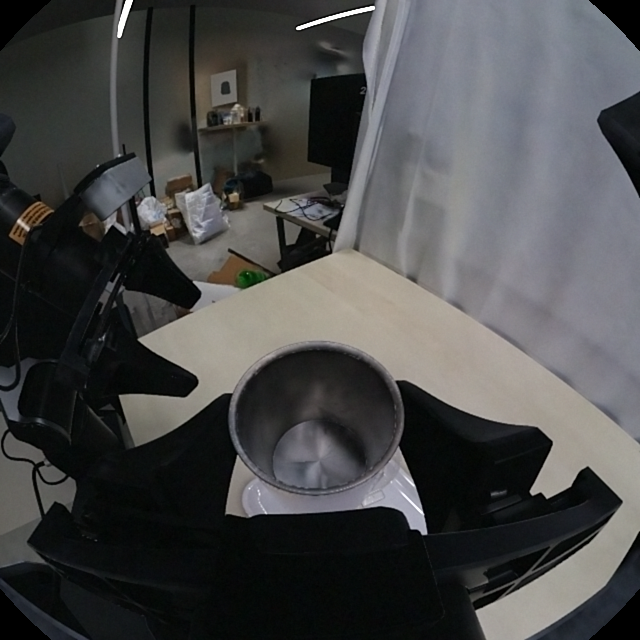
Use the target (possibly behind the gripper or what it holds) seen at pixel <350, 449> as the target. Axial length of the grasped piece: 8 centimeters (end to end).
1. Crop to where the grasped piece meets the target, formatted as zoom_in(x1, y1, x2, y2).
zoom_in(130, 320, 420, 610)
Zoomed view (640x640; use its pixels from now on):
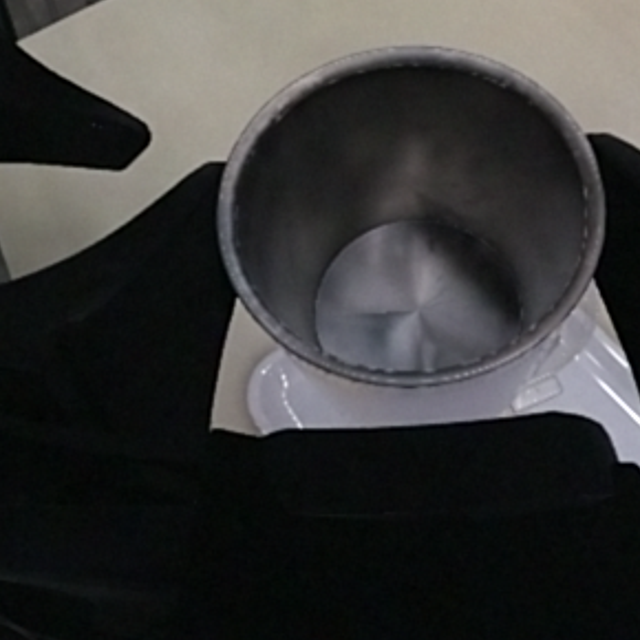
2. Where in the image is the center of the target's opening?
(487, 285)
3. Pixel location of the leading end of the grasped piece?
(419, 324)
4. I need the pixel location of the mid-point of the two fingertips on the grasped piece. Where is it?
(409, 193)
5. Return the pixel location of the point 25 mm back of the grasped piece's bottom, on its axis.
(417, 295)
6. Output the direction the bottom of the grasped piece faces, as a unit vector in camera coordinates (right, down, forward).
[0.02, 0.72, 0.69]
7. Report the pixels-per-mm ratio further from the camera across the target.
2.5
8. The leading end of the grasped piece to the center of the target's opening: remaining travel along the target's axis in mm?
34 mm
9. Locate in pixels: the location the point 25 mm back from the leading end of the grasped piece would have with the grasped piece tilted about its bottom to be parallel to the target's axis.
(422, 291)
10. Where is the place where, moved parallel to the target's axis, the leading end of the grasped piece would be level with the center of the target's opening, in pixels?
(416, 357)
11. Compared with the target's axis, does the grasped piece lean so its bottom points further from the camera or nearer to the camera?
further
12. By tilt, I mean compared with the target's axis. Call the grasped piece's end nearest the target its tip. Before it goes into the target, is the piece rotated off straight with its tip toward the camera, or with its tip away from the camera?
It's rotated with its tip away from the camera.
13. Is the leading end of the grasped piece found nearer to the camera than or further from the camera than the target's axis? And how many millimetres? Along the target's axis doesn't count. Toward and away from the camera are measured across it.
32 mm nearer
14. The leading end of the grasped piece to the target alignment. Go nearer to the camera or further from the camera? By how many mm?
32 mm further
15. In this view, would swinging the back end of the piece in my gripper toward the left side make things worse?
Yes
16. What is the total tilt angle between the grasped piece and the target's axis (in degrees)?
4.1
